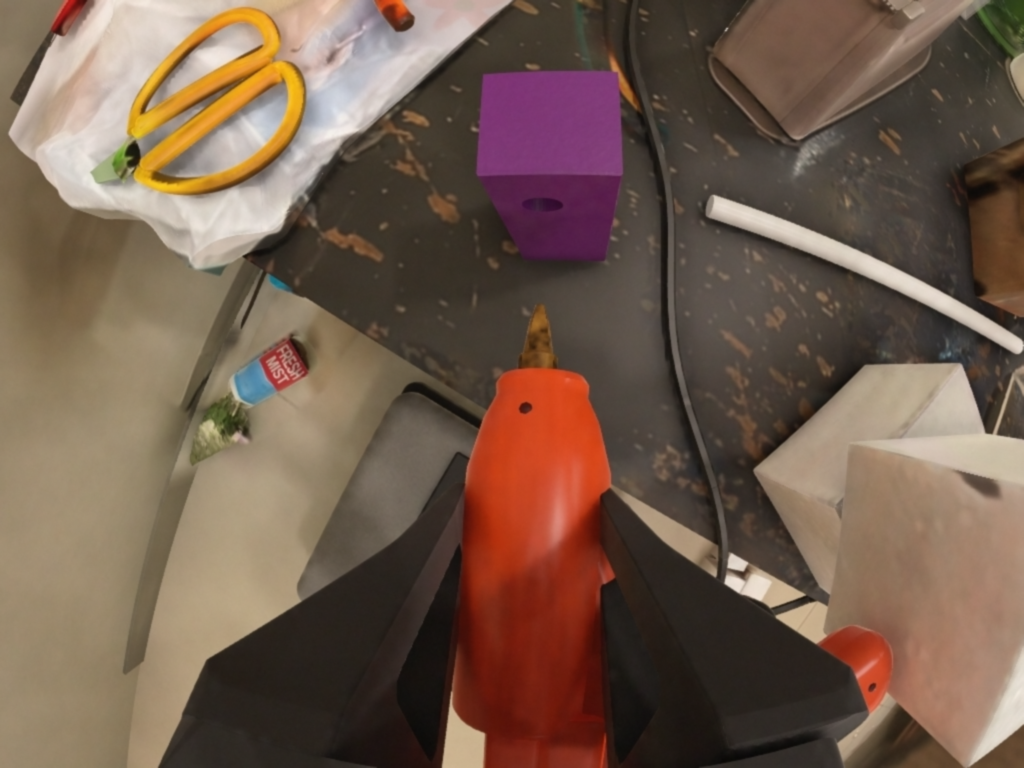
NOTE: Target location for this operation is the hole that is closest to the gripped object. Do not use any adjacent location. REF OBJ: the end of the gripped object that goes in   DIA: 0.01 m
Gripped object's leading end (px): (539, 305)
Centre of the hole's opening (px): (542, 204)
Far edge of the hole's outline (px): (542, 211)
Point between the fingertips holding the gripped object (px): (530, 503)
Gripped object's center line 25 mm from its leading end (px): (535, 401)
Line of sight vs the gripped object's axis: 67.6°
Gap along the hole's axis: 28.5 mm
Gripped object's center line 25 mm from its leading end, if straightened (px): (536, 402)
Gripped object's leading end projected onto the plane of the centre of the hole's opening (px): (542, 201)
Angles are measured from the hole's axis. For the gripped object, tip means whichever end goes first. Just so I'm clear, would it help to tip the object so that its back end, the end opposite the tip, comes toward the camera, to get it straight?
No
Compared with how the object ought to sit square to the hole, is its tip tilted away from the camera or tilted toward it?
Away from the camera
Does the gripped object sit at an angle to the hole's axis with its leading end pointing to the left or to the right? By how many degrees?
0.4° right
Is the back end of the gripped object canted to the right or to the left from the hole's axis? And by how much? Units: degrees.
0.4° left
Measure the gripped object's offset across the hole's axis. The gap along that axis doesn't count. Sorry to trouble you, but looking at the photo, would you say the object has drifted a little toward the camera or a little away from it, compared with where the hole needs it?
toward
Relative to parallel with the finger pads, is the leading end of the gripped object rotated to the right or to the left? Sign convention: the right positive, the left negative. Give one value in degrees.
2.3
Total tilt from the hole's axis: 14.9°
